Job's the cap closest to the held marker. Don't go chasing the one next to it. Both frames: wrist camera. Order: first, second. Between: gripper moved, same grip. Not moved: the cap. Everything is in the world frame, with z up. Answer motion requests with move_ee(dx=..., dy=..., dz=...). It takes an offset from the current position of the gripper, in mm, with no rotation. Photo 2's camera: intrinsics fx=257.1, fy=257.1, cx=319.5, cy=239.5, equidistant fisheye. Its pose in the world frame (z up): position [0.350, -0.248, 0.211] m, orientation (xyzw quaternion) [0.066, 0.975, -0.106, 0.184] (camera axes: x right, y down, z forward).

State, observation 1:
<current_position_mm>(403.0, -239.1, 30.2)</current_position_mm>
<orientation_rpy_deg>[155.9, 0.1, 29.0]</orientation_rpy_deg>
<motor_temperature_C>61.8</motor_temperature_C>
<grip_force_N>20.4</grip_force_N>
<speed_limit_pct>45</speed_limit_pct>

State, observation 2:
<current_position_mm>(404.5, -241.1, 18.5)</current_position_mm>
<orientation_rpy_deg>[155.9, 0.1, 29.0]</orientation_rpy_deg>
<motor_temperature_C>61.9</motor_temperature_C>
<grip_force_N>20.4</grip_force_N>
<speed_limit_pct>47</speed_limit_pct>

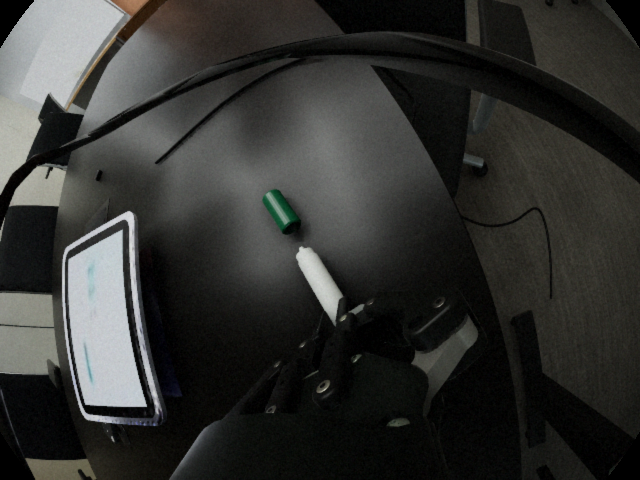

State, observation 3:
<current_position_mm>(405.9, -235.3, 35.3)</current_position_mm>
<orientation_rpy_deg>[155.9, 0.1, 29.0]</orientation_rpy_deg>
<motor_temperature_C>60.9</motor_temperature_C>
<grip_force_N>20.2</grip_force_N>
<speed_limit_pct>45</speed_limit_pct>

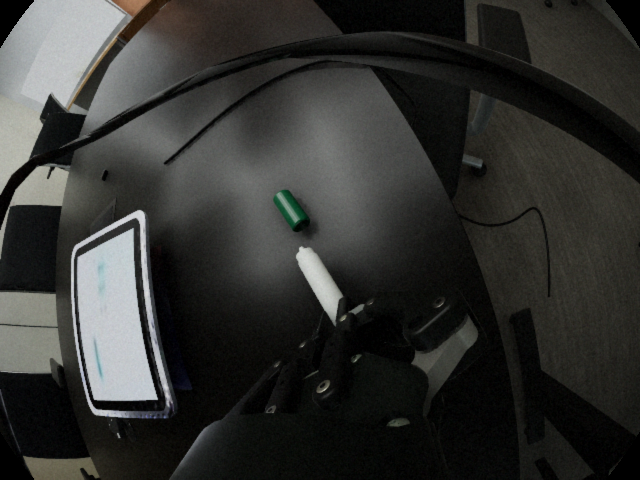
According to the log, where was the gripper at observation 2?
(404.5, -241.1, 18.5)
